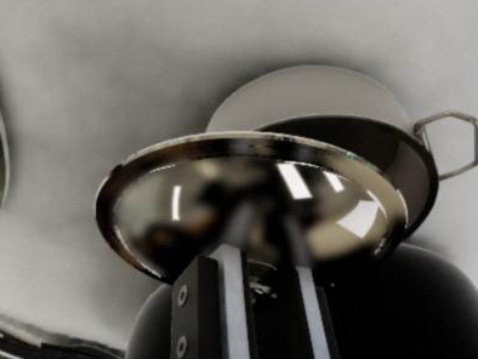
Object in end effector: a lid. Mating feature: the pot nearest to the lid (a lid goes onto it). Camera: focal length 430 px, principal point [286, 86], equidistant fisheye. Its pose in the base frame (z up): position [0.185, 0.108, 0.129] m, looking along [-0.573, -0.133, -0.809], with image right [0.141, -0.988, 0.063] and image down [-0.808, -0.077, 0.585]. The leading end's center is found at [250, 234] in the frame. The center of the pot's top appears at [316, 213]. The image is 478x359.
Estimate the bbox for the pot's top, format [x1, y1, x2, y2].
[187, 115, 438, 274]
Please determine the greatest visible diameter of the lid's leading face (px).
307 px
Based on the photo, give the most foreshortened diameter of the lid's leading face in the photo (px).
165 px
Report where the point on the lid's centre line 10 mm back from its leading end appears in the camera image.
[249, 262]
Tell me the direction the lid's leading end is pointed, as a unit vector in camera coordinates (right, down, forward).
[-0.03, -0.64, 0.77]
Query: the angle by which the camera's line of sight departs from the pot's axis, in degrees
53 deg
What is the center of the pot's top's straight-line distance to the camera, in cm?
15.6 cm
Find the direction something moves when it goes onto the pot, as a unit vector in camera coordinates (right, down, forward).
[-0.06, -0.58, 0.81]
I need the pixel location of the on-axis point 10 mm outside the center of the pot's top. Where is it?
[319, 235]
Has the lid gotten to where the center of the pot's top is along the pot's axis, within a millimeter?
no
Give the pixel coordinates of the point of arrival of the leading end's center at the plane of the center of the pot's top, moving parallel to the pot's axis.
[249, 195]
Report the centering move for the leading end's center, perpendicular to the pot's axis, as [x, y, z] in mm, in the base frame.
[-8.4, -24.6, 0.0]
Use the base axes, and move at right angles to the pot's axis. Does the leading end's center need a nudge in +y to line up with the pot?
no
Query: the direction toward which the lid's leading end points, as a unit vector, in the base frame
[0.07, -0.02, -1.00]
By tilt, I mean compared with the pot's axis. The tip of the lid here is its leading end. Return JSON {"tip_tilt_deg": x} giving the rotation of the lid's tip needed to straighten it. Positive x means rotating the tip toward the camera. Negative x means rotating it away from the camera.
{"tip_tilt_deg": -4}
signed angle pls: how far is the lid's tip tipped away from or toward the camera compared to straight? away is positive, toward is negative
-4°
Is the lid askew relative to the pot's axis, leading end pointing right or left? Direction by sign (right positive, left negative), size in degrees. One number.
2
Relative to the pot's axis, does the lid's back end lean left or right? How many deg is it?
left, 2 deg
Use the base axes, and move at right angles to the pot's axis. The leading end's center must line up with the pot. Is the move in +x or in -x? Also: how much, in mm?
-x, 8.4 mm
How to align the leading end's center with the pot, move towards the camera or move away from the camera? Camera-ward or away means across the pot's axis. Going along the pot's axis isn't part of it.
away
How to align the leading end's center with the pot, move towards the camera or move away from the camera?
away
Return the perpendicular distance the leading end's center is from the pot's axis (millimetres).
26.0 mm
